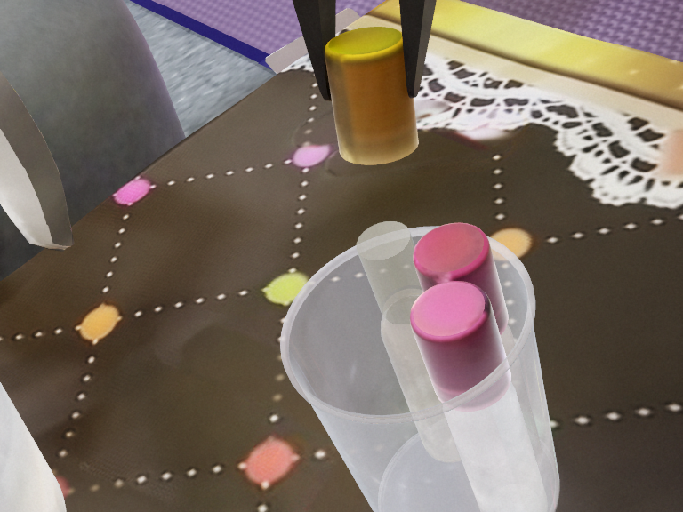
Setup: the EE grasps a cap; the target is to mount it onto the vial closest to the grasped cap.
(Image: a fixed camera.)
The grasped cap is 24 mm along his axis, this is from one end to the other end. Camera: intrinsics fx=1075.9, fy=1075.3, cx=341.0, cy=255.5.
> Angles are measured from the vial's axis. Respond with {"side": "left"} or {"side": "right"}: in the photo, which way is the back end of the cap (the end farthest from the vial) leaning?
{"side": "right"}

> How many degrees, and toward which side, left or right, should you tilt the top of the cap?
10 degrees, left

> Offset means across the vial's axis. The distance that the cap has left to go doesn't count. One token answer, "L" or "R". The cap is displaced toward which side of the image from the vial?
R

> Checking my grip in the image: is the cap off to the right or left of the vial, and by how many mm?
Right, 5.8 mm

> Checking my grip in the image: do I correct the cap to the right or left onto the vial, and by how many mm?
Left, 5.8 mm

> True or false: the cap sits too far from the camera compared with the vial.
True

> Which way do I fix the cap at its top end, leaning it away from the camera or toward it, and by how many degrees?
Toward the camera, 9°

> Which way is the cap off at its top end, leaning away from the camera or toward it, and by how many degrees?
Away from the camera, 9°

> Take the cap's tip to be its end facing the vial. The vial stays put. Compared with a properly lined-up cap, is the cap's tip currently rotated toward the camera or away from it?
The tip is rotated 9° toward the camera.
